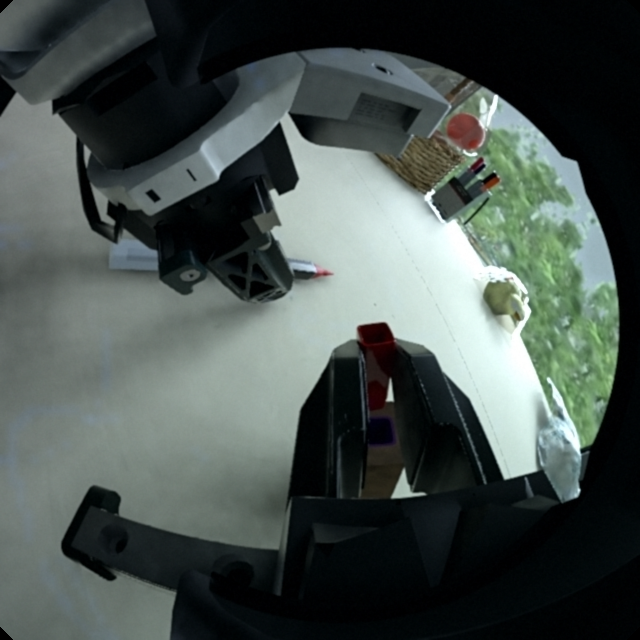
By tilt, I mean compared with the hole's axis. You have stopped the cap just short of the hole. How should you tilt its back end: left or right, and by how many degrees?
Right, 2°
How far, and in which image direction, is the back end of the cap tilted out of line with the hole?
2° to the left
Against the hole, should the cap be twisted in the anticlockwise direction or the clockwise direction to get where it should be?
clockwise
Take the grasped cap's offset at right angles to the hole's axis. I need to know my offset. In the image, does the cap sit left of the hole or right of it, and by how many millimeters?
Left of it, 4 mm
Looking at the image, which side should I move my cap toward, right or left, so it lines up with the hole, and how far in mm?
Right, 4 mm
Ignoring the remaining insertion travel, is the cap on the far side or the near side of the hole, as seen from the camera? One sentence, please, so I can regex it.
It is on the far side.
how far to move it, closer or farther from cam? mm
closer, 9 mm
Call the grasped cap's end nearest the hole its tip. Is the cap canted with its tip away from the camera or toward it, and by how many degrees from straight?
Tip away from the camera, 4°
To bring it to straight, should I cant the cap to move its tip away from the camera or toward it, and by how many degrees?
Tip toward the camera, 4°
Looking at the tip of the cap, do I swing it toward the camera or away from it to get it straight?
Toward
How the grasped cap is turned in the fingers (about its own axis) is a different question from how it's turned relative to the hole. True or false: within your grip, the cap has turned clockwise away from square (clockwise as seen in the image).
False
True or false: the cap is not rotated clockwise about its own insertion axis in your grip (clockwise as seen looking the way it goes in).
True
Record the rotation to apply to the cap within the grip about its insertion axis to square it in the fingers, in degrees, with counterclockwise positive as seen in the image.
-9°
